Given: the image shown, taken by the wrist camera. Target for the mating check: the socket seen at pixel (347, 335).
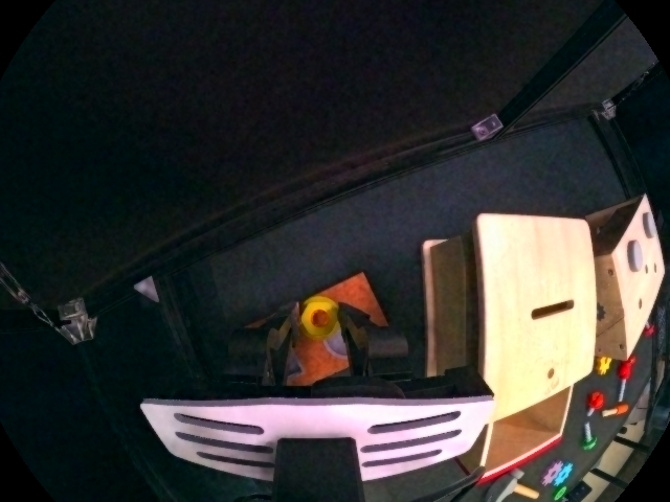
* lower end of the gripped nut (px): [319, 318]
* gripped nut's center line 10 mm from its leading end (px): [319, 318]
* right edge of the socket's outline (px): [369, 334]
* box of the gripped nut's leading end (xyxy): [297, 296, 341, 339]
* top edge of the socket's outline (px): [348, 314]
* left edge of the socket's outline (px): [326, 335]
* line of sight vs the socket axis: 12°
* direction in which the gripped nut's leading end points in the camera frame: [-0.06, 0.25, 0.97]

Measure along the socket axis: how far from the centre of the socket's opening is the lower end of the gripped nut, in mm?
Can't tell exactly when looking along the axis: about 21 to 46 mm. A side view would settle it.
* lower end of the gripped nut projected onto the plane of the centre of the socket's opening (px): [319, 315]

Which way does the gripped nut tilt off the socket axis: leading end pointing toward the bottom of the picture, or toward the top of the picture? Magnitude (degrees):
down, 6°

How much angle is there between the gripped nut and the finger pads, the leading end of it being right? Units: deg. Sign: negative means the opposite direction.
0

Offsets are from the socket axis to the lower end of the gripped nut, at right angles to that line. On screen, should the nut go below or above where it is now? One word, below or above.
below

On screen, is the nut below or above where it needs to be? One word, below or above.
above

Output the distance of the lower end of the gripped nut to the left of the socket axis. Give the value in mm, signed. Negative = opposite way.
25

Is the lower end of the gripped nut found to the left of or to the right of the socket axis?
left
